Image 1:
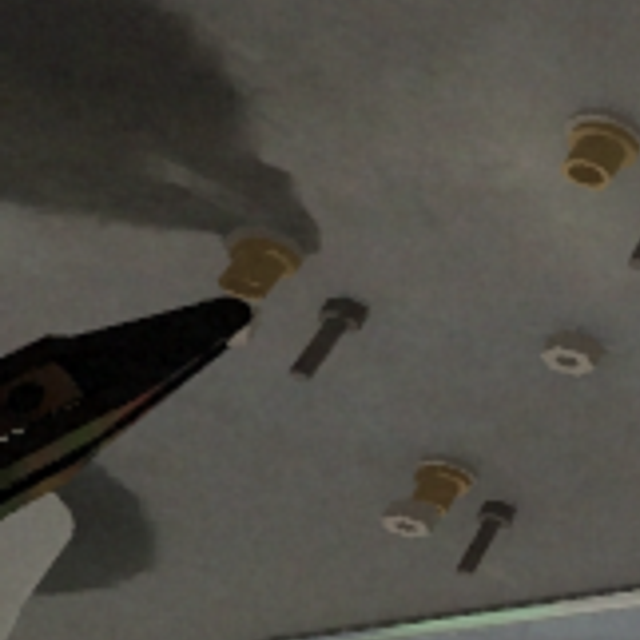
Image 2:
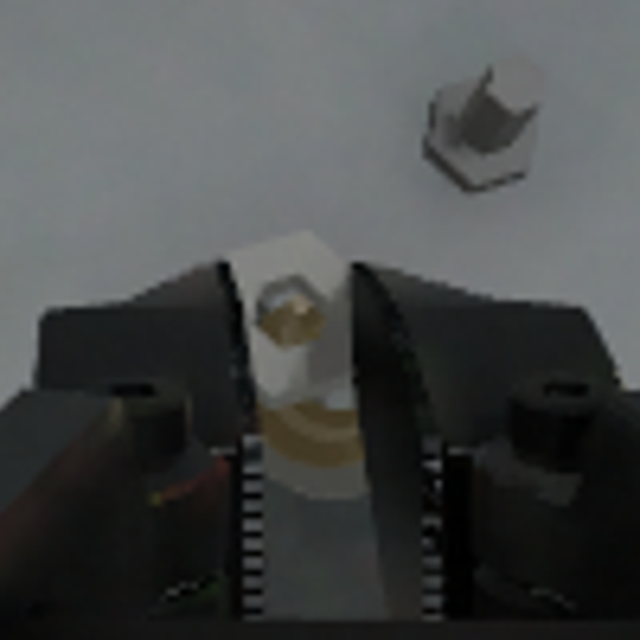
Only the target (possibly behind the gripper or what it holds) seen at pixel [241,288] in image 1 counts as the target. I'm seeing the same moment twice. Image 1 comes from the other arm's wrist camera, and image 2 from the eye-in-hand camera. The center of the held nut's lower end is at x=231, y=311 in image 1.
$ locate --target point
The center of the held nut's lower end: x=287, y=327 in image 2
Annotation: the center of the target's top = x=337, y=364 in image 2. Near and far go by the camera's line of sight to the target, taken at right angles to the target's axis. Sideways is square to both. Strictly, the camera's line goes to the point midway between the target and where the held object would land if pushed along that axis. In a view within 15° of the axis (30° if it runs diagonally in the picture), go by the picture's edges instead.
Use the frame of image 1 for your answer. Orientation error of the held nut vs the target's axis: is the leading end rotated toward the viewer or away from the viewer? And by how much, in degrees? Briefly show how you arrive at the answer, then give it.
Leading end at x=231, y=311
10 mm back along its center line: x=204, y=350
If it were straight, that would be at x=200, y=350
The difference has a component of 1.5 px toward the viewer
At about 2.26 px/mm, that's 1.5 / 2.26 = 0.7 mm
Its back end leans asin(0.7 / 10) = 4° that way, so its leading end points away from the viewer
Answer: 4° away
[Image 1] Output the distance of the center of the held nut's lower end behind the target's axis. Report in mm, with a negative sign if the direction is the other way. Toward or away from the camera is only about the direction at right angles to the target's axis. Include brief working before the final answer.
Leading end at x=231, y=311, target at x=241, y=288
Gap along the axis ≈ 7.7 mm
Pushed straight on, it lands at x=255, y=282
Its miss has a component of 10.9 px toward the viewer
Scale that way ≈ 2.27 px/mm
Offset = 10.9 / 2.27 = 4.8 mm
Answer: -4.8
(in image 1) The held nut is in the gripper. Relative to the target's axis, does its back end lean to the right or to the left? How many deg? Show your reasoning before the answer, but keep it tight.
Leading end at x=231, y=311
10 mm back along its center line: x=204, y=350
If it were straight, that would be at x=200, y=350
The difference has a component of 3.1 px to the right
At about 5.33 px/mm, that's 3.1 / 5.33 = 0.6 mm
Its back end leans asin(0.6 / 10) = 3° that way, so its leading end points to the left
Answer: 3° right
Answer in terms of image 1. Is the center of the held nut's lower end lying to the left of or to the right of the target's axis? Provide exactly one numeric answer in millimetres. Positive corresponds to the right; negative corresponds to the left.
1.4
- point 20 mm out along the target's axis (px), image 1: x=179, y=365
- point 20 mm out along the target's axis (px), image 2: x=371, y=319
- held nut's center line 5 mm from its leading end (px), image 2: x=290, y=312
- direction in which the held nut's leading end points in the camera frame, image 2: [0.03, 0.42, 0.91]
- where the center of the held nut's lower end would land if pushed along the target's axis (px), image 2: x=277, y=344
